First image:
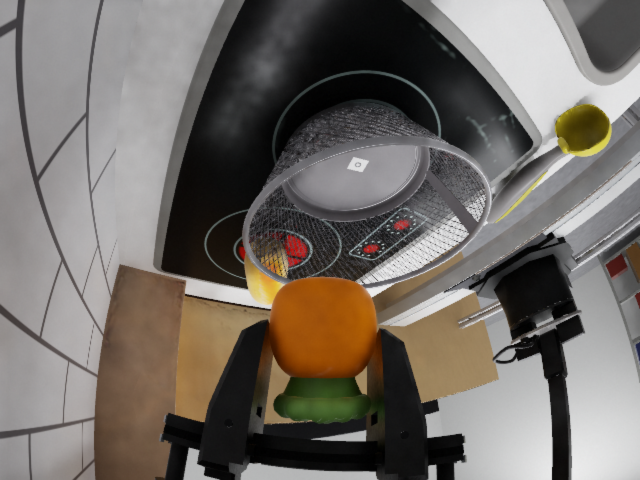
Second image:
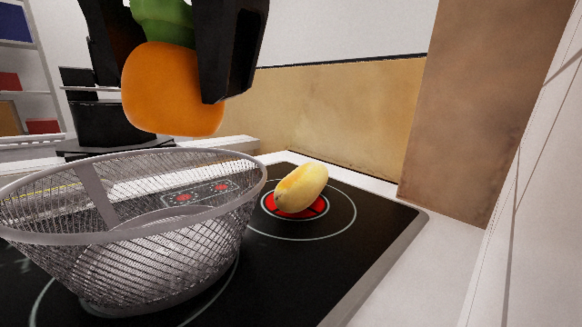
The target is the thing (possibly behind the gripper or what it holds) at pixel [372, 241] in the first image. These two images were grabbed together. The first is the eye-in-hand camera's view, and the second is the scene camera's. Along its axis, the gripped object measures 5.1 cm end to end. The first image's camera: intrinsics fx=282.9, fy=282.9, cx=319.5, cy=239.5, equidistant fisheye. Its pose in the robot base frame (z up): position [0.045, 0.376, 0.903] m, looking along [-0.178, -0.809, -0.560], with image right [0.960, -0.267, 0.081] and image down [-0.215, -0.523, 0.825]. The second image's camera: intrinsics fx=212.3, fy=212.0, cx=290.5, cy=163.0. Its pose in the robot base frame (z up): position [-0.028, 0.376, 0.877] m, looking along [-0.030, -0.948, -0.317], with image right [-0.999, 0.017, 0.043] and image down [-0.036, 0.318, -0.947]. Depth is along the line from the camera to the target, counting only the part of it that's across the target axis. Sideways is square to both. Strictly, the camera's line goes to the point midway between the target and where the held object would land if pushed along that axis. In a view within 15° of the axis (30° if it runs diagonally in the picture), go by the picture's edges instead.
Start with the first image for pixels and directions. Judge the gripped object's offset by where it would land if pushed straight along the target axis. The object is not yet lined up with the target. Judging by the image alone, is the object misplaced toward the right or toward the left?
Toward the left
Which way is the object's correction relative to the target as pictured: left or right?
Right
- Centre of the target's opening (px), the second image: [158, 171]
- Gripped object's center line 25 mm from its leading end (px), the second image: [179, 75]
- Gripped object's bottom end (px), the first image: [323, 287]
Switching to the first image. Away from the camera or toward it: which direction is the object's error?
Toward the camera.
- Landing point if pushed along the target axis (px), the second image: [183, 185]
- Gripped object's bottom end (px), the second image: [176, 132]
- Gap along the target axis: 27.1 mm
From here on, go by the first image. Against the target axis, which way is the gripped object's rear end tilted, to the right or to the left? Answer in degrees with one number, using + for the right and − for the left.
-6.3
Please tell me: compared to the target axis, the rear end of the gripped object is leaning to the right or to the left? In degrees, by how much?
6.3 deg left
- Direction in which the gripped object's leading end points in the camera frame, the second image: [-0.16, 0.96, 0.21]
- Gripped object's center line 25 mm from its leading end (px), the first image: [322, 351]
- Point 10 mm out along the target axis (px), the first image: [376, 259]
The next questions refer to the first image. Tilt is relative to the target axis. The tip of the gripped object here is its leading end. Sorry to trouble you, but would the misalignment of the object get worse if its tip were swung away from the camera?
No
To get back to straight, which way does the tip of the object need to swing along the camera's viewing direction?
Away from the camera
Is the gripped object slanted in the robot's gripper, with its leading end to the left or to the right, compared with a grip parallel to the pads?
Left
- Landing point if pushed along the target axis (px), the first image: [317, 231]
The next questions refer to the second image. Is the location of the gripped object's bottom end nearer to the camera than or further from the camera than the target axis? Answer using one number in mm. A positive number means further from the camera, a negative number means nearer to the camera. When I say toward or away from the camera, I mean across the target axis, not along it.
-26.9
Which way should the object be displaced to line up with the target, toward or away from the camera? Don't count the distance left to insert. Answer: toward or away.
away
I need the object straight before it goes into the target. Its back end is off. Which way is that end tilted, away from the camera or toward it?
Away from the camera.
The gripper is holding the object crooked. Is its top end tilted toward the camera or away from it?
away
